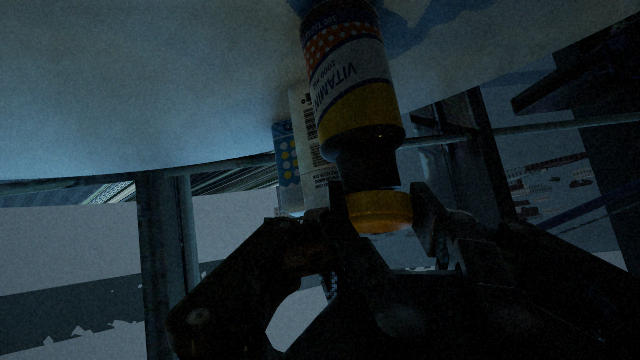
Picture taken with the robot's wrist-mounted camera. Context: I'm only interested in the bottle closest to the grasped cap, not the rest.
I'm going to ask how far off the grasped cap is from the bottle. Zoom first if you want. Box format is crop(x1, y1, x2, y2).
crop(300, 140, 430, 270)
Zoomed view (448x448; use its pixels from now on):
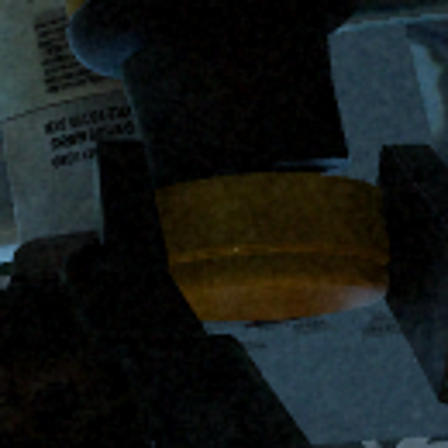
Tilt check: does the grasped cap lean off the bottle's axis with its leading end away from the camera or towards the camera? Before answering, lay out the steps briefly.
If it were straight, the grasped cap would be seen about 84° from end-on
It's seen about 77° from end-on
Its back end leans 84 - 77 = 7° towards the camera, so its leading end points away from the camera
So: away
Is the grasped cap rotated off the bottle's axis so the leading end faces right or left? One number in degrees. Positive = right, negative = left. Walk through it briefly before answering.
Leading end at (251, 206)
10 mm back along its center line: (256, 270)
If it were straight, that would be at (264, 270)
The difference has a component of 7.4 px left
At about 6.59 px/mm, that's 7.4 / 6.59 = 1.1 mm
Its back end leans asin(1.1 / 10) = 6° that way, so its leading end points right
So: 6
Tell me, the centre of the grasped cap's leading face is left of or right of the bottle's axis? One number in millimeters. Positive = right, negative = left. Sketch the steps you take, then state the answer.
Leading end at (251, 206), bottle at (249, 183)
Gap along the axis ≈ 3.7 mm
Pushed straight on, it lands at (246, 183)
Its miss has a component of 2.3 px left
Scale that way ≈ 6.48 px/mm
Offset = 2.3 / 6.48 = 0.4 mm
So: -0.4
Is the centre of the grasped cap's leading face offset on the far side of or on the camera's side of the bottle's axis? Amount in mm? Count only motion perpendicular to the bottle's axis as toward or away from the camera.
Unclear from this view: somewhere between 8.0 mm to the camera's side and 11.0 mm to the far side. I'd look again from closer, or from another side.
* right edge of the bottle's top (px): (351, 164)
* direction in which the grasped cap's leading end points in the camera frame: [-0.03, -0.96, 0.29]
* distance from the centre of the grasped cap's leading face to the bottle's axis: 0.4 mm
